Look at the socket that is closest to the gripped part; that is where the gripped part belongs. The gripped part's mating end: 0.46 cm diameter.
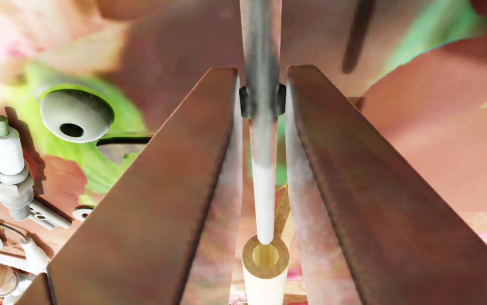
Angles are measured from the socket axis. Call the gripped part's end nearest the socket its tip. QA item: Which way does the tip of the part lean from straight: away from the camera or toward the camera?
The tip leans 4.4° away from the camera.
